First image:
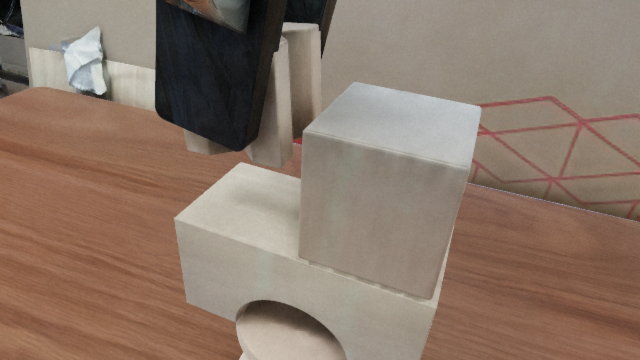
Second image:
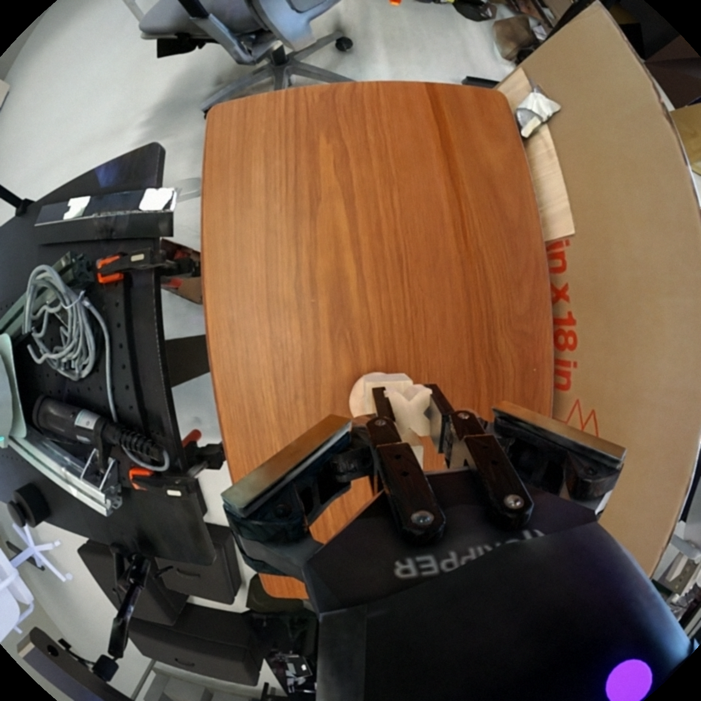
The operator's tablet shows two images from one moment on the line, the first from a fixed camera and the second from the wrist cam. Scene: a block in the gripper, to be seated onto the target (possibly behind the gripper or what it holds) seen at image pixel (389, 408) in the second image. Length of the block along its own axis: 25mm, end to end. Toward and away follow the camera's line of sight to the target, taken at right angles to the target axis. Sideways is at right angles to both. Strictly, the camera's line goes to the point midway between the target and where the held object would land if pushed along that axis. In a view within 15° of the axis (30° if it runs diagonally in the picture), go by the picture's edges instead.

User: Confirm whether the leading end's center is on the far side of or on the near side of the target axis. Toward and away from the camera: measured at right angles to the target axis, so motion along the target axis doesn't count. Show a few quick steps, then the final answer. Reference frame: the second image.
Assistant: The second image: leading end at (401, 406), target at (389, 408)
The first image: leading end at (258, 138), target at (268, 204)
Let g be the gap along the axis, d the offset away from the second image's camera, and s the offset to the right in the second image
s ≈ 6.7 mm
In the second image it looks 1.4 mm out along the axis: 0.3 g + 0.95 d - 0.05 s = 1.4
In the first image it looks 15.8 mm out along the axis: 0.8 g - 0.04 d + 0.6 s = 15.8
Solving: g = 14.6 mm, d = -2.8 mm
Answer: near side

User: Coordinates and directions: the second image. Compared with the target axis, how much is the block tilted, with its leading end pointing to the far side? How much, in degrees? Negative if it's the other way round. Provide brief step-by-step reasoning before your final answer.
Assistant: Leading end at (401, 406)
20 mm back along its center line: (407, 412)
If it were straight, that would be at (407, 416)
The difference has a component of 2.8 px to the near side
At about 1.82 px/mm, that's 2.8 / 1.82 = 1.5 mm
Its tail end leans asin(1.5 / 20) = 4° that way, so its leading end points to the far side
Answer: 4
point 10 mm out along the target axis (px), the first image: (268, 169)
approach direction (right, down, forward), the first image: [-0.07, 0.83, 0.55]
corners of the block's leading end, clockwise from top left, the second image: (379, 386), (421, 384), (421, 424), (381, 427)
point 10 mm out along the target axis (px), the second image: (391, 413)
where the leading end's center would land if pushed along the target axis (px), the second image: (397, 399)
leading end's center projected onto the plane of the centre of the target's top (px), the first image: (259, 188)
